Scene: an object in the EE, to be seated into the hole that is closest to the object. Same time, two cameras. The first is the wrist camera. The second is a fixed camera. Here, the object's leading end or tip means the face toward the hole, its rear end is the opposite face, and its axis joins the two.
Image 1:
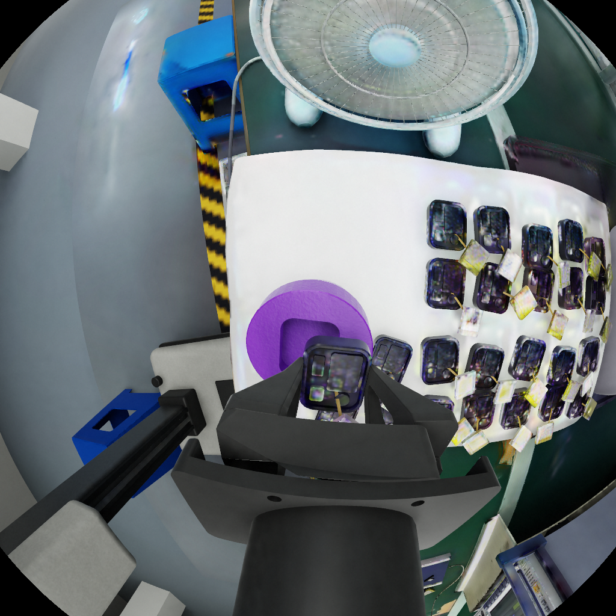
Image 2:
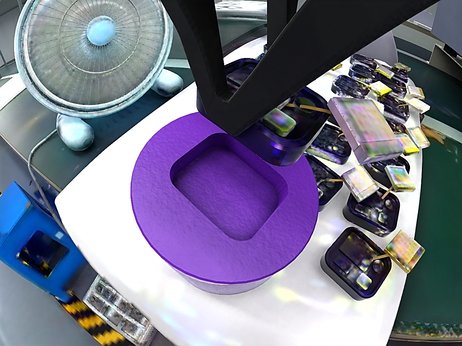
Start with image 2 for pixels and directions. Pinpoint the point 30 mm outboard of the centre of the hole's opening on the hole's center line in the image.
(245, 143)

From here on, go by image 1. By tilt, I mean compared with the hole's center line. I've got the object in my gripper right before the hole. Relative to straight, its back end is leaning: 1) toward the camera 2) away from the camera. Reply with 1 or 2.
1

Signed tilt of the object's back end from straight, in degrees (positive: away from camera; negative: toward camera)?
-4°

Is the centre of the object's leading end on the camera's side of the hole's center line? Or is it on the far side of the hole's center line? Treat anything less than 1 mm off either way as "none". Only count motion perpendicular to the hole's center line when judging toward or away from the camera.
camera's side

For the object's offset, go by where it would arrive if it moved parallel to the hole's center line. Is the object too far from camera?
No

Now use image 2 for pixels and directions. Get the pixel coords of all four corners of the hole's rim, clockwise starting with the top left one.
(160, 172), (221, 126), (295, 187), (243, 250)

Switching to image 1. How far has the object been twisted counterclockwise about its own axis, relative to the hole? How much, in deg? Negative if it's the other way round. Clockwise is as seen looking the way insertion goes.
0

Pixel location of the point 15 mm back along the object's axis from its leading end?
(334, 384)

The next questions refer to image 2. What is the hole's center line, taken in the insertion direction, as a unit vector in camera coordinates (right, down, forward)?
[-0.17, 0.48, 0.86]

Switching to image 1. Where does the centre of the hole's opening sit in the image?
(308, 351)

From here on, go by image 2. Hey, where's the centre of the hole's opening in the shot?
(230, 180)

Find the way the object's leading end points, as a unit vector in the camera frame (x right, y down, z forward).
[-0.14, 0.53, 0.84]

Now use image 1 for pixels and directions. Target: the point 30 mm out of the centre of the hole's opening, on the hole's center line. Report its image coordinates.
(303, 376)

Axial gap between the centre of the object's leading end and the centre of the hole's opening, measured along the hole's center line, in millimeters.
28 mm

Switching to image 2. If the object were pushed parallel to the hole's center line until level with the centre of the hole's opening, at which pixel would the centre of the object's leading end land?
(245, 151)

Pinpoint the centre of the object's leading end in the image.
(260, 114)

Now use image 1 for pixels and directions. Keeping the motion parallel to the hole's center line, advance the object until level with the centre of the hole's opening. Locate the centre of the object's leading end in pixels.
(334, 347)

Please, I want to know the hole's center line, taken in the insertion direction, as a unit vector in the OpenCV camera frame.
[0.10, -0.39, 0.91]

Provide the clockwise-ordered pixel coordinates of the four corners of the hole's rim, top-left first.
(280, 316), (341, 323), (332, 381), (278, 375)

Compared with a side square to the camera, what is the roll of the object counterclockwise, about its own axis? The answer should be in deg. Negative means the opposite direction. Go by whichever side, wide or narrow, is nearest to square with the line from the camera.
-8

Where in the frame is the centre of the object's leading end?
(334, 370)

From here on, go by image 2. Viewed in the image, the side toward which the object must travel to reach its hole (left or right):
Left

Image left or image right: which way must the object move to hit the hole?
Image left
